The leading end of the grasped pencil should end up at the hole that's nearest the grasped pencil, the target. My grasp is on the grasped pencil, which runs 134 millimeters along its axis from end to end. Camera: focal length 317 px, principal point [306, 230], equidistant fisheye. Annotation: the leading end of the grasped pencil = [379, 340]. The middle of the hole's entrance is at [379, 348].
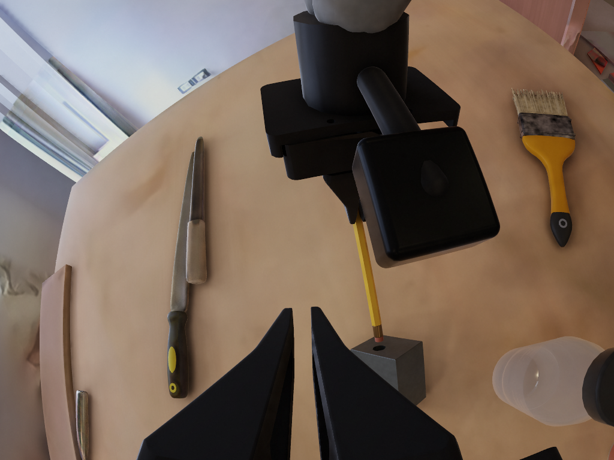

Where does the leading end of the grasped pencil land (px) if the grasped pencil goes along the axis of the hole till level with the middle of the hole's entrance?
[380, 348]
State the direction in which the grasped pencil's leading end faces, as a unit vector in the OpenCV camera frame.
[0.20, 0.98, -0.01]
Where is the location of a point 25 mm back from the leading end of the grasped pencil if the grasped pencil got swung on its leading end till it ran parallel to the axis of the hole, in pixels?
[375, 311]
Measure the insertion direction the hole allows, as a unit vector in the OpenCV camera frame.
[0.17, 0.99, 0.00]
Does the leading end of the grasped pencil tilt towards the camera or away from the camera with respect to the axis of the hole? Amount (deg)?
1° towards
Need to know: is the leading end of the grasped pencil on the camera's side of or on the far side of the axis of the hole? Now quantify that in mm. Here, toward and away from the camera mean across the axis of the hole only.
1.7 mm to the camera's side
